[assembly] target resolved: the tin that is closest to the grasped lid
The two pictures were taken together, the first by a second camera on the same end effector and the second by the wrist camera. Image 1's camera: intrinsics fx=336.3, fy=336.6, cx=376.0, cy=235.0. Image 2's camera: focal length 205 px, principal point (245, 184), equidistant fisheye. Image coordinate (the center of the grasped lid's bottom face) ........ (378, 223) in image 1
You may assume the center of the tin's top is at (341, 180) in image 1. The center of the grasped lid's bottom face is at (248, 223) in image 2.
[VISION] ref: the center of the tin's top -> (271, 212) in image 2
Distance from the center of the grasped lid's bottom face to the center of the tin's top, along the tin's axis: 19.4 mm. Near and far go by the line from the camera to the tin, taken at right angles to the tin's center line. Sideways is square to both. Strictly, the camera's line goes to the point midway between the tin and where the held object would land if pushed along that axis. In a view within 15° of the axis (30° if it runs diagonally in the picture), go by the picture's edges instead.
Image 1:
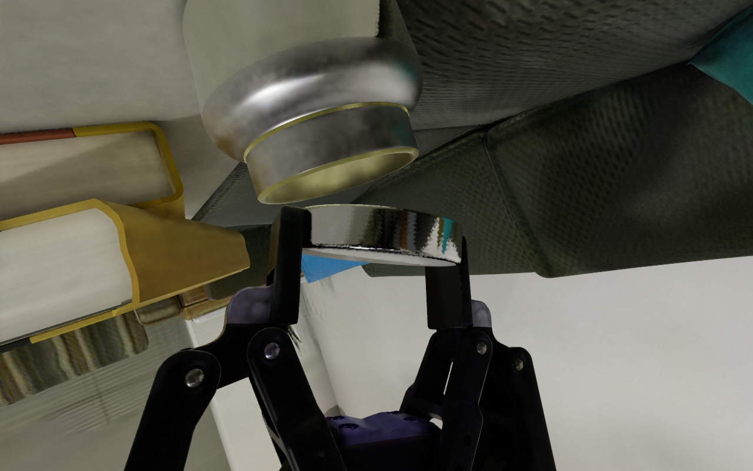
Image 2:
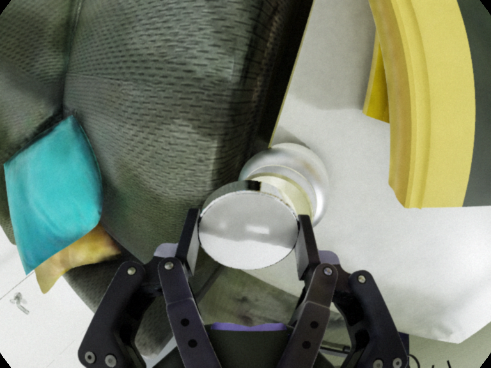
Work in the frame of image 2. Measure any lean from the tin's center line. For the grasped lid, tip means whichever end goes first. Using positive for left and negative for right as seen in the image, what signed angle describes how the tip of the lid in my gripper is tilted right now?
21.6°
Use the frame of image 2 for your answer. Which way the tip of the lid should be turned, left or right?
It should be turned to the right.
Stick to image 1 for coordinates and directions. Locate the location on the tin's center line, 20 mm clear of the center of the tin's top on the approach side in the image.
(356, 231)
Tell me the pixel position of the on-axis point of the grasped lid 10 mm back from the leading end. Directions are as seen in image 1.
(376, 249)
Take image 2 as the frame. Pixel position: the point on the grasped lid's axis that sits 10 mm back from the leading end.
(248, 233)
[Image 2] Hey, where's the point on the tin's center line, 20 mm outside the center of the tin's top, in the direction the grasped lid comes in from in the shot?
(261, 228)
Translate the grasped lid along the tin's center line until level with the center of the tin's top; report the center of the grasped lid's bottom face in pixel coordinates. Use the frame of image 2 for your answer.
(258, 209)
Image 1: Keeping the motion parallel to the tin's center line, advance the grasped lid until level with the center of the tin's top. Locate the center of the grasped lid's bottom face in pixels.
(363, 175)
